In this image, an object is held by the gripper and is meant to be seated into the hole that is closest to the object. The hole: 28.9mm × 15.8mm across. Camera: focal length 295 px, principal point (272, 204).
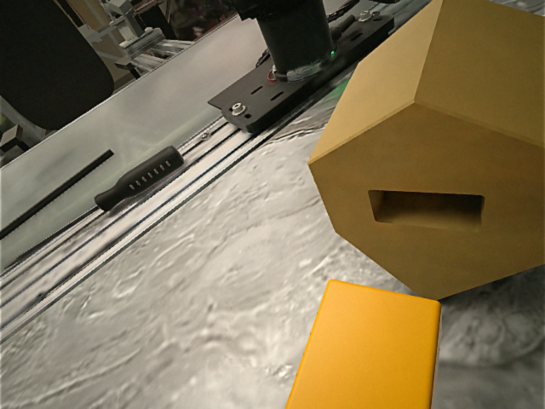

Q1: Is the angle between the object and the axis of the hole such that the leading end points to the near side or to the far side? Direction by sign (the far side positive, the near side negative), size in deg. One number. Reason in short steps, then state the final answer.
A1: If it were straight, the object would be seen about 68° from end-on
It's seen about 67° from end-on
Its back end leans 68 - 67 = 1° to the near side, so its leading end points to the far side
=> 1

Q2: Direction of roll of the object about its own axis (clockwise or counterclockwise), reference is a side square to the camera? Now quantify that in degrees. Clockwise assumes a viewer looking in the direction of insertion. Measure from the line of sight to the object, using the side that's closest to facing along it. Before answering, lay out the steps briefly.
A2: Across its leading end, its midline runs from (334, 289) to (442, 313)
Square to the camera, that would run from (332, 284) to (440, 317)
So it's rolled about 12° counterclockwise
=> Counterclockwise, 12°

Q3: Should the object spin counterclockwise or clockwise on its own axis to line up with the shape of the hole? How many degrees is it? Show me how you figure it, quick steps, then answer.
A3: Across its leading end, its midline runs from (334, 289) to (442, 313)
Matched to the hole, that would run from (334, 289) to (442, 313)
So it's rolled about 0°
=> 0°

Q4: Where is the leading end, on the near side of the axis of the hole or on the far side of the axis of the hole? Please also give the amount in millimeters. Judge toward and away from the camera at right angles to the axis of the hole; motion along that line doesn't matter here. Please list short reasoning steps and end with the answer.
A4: Leading end at (383, 300), hole at (421, 210)
Gap along the axis ≈ 26.9 mm
Pushed straight in, it lands at (401, 221)
Its miss has a component of 15.0 px to the far side
Scale that way ≈ 2.02 px/mm
Offset = 15.0 / 2.02 = 7.4 mm
=> Far side, 7.4 mm
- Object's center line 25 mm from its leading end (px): (361, 402)
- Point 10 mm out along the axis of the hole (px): (416, 238)
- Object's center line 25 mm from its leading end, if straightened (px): (358, 401)
